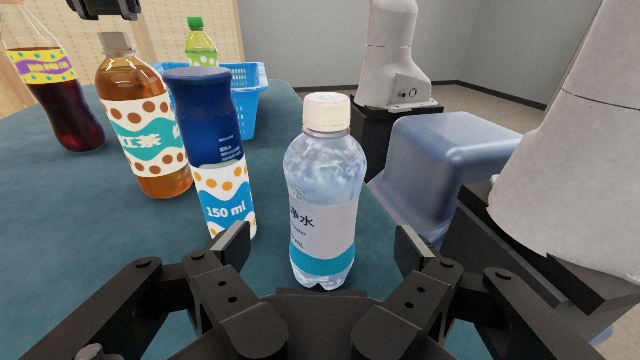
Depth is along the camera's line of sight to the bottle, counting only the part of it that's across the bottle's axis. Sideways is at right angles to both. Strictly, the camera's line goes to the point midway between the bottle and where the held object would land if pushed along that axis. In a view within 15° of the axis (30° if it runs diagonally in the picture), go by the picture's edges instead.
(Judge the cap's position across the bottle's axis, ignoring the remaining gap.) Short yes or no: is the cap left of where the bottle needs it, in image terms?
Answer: No
